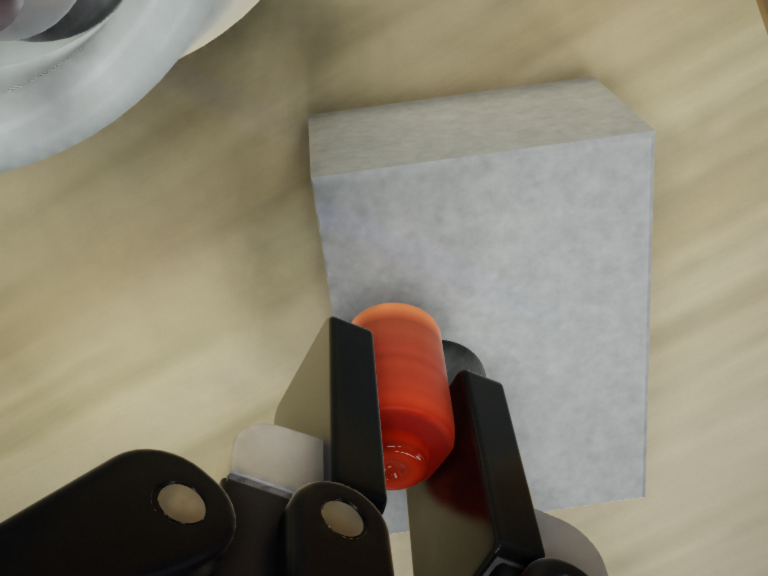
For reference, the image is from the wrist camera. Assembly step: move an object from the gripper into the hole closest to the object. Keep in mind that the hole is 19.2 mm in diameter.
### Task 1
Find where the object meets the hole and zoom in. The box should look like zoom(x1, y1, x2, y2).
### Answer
zoom(220, 206, 590, 576)
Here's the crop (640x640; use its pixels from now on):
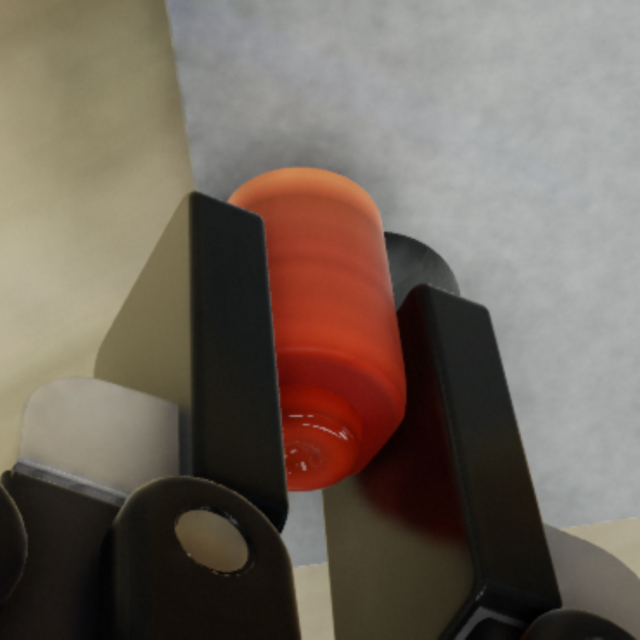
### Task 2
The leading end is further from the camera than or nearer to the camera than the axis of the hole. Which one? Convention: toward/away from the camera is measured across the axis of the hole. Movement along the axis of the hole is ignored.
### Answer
Nearer
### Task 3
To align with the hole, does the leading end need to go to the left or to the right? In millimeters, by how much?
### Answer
4.7 mm right
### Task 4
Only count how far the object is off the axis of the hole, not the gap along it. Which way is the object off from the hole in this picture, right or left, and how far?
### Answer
Left, 4.7 mm
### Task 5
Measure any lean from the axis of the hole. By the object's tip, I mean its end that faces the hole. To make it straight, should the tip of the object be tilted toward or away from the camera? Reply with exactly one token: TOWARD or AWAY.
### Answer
AWAY
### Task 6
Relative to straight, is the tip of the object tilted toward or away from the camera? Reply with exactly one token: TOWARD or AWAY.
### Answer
TOWARD
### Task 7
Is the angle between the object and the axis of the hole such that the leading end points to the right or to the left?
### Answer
Right
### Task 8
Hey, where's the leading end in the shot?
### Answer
[301, 225]
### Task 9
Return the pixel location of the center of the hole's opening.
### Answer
[367, 312]
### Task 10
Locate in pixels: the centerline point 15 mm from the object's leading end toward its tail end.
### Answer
[298, 340]
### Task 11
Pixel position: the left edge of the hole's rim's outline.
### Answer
[275, 332]
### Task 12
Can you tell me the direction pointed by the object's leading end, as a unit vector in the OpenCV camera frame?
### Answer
[0.02, -0.65, 0.76]
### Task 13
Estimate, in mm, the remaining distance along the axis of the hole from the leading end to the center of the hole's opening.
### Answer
2.2 mm
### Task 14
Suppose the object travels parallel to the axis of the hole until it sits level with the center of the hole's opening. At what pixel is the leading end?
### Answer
[298, 214]
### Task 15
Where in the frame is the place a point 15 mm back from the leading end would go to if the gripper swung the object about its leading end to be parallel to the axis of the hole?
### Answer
[317, 310]
